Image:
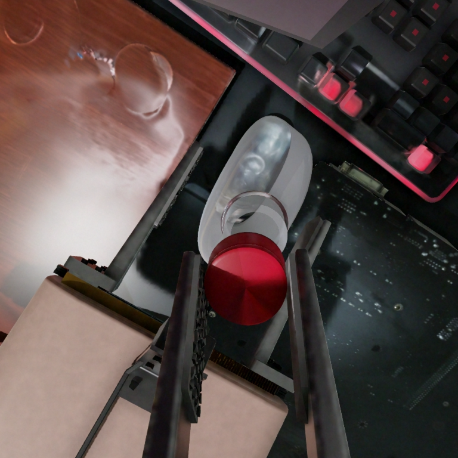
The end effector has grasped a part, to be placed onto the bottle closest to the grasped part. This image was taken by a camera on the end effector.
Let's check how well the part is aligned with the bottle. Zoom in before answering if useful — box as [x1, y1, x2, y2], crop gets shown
[150, 150, 330, 330]
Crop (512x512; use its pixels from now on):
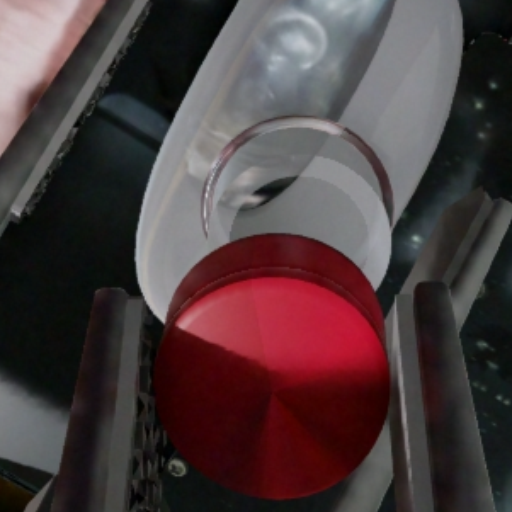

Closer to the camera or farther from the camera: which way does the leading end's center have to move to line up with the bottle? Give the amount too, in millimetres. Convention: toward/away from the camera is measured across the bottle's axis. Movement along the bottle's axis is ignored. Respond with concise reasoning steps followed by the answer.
Leading end at (275, 340), bottle at (299, 244)
Gap along the axis ≈ 3.3 mm
Pushed straight on, it lands at (276, 331)
Its miss has a component of 87.1 px farther from the camera
Scale that way ≈ 6.9 px/mm
Offset = 87.1 / 6.9 = 12.6 mm
Answer: closer, 12.6 mm

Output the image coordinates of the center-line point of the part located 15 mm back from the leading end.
(273, 383)

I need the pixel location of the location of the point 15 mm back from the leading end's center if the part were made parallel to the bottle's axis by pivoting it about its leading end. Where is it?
(275, 383)
